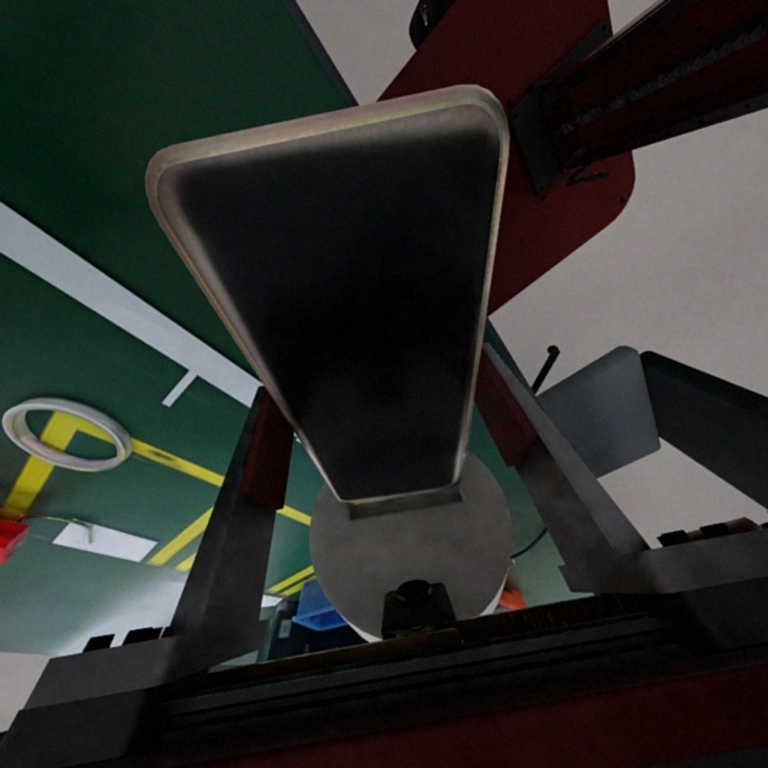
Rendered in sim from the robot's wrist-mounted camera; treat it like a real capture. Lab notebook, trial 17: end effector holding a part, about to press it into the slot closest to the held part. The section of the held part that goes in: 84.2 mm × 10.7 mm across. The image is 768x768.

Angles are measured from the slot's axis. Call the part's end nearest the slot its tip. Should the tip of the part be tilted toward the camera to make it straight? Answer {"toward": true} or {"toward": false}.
{"toward": true}
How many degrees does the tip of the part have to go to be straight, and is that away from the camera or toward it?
8°, toward the camera
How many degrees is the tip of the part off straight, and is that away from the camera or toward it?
8°, away from the camera
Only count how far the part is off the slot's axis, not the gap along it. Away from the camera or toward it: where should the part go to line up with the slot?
Toward it
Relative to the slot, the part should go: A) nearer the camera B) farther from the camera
A
